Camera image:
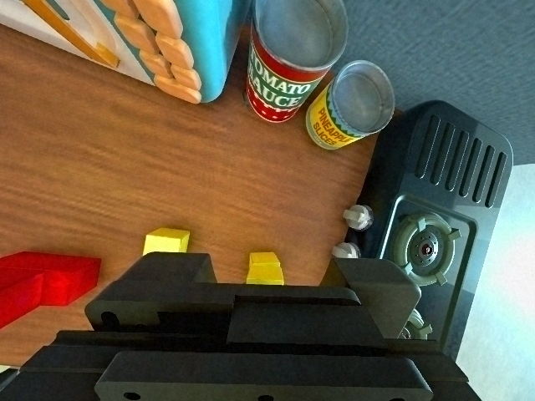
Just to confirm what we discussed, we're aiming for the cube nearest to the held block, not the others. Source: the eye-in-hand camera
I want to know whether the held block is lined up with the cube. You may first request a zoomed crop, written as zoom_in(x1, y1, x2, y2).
zoom_in(210, 220, 310, 320)
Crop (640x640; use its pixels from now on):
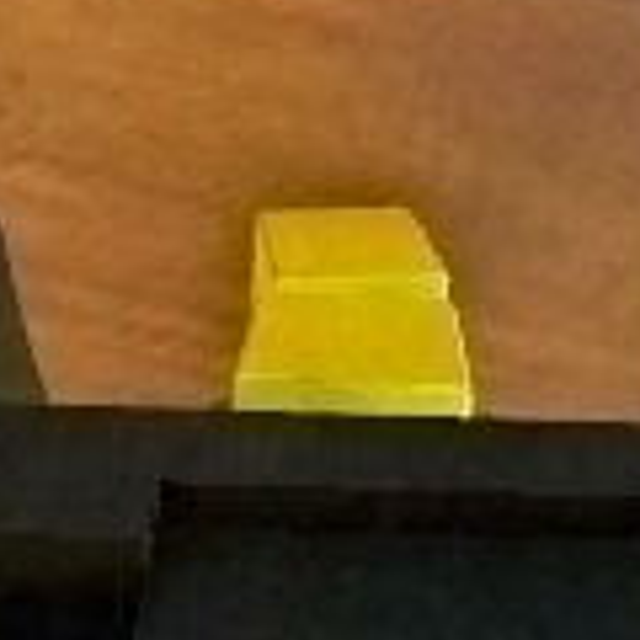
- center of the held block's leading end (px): (349,390)
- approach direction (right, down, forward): [-0.20, -0.05, 0.98]
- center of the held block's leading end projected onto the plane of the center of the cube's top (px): (343,370)
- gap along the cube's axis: 6.0 mm
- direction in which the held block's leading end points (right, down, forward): [-0.01, 0.04, 1.00]
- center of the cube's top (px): (359,366)
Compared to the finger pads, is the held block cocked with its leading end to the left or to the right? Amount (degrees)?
Can't tell exactly from this view: probably between 23 degrees left and 9 degrees right. I'd look again from closer, or from another side.
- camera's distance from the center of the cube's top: 18.1 cm
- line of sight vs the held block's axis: 24 degrees
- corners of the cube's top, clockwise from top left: (270,278), (451,270), (443,450), (264,465)
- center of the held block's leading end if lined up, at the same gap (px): (366,386)
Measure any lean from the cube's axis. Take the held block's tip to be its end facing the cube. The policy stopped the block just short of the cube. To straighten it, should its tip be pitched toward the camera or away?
Its tip should be pitched toward the camera.
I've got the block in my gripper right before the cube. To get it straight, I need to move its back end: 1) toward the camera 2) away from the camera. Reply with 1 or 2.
2
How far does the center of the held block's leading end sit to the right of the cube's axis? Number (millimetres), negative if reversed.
-2.6
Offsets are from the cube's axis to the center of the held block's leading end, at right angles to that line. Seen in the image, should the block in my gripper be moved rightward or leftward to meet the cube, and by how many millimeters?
Rightward, 2.6 mm
